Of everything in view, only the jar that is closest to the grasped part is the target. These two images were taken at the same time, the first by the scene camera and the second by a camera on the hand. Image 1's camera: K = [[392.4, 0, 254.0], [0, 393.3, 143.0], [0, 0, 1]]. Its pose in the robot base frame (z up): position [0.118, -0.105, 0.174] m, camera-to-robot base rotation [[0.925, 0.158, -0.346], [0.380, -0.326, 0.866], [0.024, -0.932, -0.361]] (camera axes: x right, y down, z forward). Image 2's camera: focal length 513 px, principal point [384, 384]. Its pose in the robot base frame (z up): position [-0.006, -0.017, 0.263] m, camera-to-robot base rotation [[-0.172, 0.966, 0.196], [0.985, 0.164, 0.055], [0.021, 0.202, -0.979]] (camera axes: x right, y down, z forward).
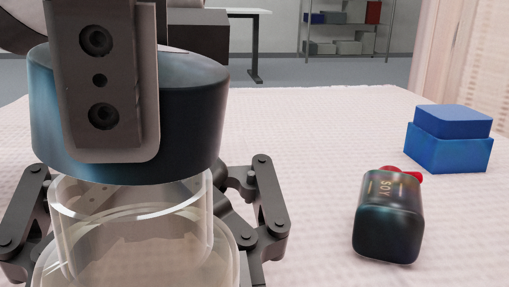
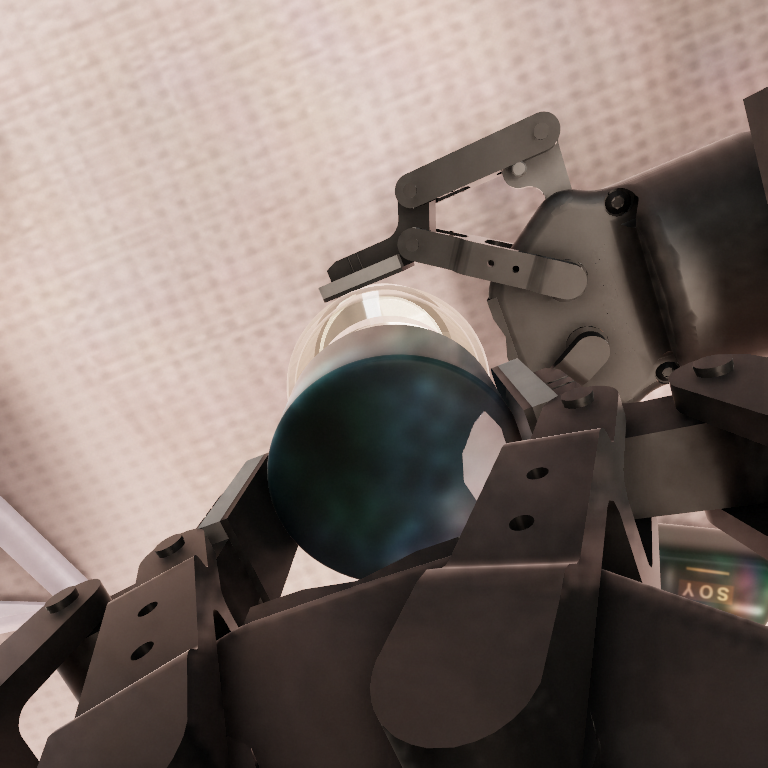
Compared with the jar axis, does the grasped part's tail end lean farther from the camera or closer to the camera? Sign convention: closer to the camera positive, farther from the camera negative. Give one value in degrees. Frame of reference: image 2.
-8
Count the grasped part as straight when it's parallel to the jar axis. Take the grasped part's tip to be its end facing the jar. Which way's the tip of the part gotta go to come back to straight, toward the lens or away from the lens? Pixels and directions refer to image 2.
Away
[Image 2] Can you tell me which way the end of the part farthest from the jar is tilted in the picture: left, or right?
Left
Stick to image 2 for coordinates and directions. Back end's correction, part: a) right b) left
a
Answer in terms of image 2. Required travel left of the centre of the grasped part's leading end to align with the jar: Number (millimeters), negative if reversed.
0
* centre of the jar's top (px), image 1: [134, 179]
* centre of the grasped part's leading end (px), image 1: [132, 141]
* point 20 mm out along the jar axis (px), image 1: [128, 125]
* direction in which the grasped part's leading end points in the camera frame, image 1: [-0.17, 0.90, 0.39]
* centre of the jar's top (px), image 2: [392, 412]
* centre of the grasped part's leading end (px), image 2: [393, 428]
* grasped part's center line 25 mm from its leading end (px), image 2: [397, 474]
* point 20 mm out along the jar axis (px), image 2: [394, 431]
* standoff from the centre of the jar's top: 15 mm
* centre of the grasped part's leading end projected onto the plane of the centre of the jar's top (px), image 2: [391, 415]
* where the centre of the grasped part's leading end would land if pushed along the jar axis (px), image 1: [135, 179]
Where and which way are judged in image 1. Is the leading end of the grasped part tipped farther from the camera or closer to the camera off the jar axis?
farther
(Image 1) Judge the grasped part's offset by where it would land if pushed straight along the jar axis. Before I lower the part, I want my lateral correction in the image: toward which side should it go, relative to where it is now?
The left.
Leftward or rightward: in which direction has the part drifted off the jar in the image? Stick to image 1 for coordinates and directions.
Rightward
